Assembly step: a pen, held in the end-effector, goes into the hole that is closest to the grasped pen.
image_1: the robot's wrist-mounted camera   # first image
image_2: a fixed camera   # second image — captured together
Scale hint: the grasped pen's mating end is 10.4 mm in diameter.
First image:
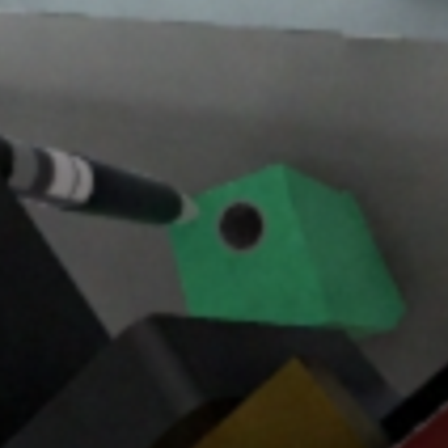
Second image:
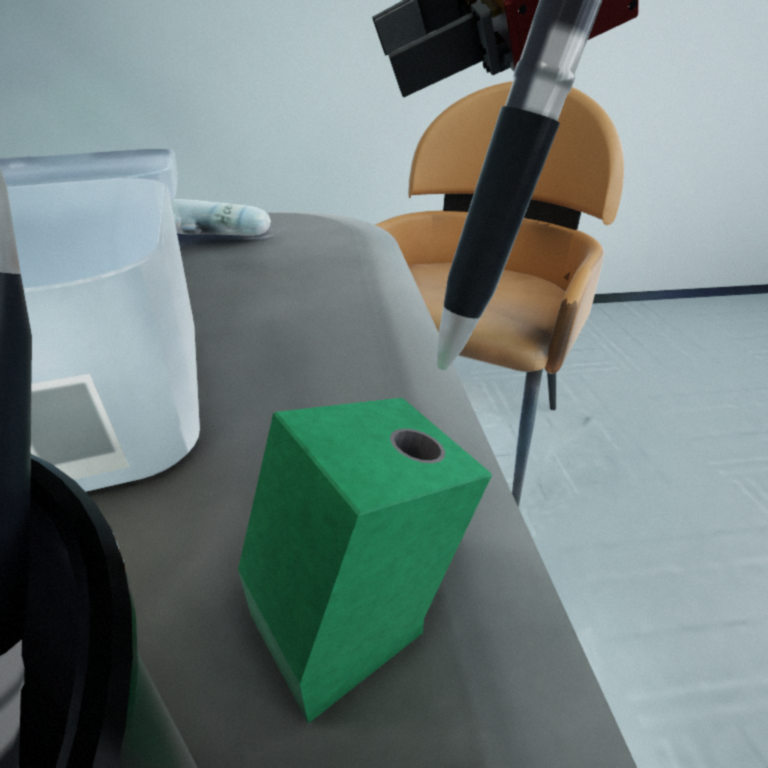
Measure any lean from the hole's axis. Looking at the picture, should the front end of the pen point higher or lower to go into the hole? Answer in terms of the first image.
lower
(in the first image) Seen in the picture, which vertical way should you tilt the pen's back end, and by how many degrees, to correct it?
Up, 1.8°
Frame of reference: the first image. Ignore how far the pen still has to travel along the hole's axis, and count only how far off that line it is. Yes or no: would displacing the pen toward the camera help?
Yes
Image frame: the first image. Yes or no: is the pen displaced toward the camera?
No
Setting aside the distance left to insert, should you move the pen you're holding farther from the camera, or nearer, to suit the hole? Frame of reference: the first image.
Nearer
